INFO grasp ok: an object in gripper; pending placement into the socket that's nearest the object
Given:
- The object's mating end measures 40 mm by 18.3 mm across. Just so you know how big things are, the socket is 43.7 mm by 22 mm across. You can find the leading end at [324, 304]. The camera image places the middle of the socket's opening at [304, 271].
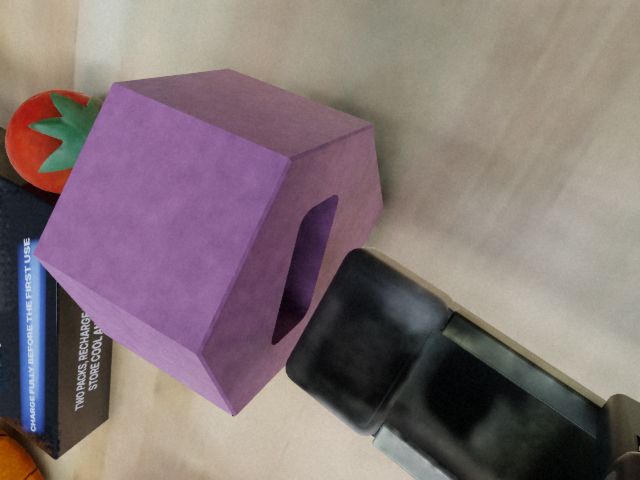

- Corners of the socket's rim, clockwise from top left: [301, 214], [341, 190], [307, 315], [269, 351]
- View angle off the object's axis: 74°
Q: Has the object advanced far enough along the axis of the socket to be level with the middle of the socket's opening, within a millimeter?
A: No
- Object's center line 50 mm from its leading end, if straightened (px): [505, 399]
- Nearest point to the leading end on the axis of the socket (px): [334, 286]
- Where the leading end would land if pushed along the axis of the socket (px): [294, 289]
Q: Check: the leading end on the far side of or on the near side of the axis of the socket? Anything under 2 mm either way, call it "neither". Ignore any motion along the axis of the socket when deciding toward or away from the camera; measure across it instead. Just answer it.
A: neither
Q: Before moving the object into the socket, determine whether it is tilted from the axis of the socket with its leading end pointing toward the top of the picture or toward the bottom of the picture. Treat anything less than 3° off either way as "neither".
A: Up
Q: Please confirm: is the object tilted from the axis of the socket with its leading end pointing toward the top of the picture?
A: Yes
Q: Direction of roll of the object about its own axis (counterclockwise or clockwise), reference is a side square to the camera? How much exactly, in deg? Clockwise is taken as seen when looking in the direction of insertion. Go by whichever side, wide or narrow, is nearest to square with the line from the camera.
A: Counterclockwise, 20°
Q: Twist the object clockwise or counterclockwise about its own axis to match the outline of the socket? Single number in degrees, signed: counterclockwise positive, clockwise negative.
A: +19
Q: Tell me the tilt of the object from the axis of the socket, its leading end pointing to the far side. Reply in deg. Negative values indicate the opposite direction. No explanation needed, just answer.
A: +1
